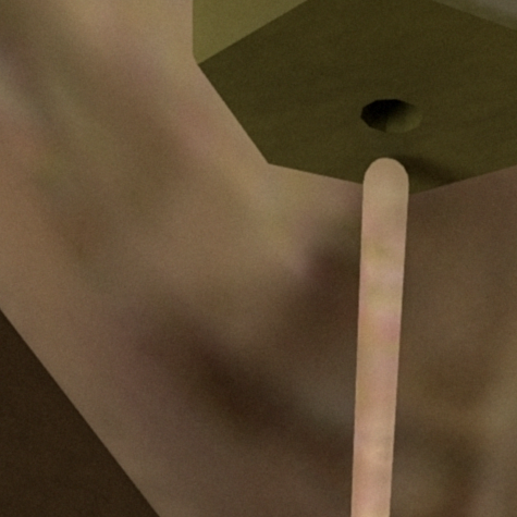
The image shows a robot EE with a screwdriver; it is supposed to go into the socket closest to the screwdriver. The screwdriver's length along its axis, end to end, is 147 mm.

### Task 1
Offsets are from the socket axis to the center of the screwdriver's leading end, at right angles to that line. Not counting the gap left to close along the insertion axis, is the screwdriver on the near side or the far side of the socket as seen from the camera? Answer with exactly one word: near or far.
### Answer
far

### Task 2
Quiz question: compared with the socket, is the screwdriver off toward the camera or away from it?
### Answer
Away from it

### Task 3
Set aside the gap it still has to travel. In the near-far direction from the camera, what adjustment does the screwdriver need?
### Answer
Move it nearer the camera.

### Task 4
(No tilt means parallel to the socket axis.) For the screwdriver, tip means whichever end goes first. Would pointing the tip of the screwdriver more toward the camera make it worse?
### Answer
Yes

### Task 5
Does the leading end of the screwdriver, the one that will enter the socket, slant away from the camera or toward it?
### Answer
toward

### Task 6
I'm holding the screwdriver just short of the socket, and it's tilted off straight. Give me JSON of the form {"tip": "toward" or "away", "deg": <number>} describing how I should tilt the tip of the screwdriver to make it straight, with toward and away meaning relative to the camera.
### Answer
{"tip": "away", "deg": 14.0}
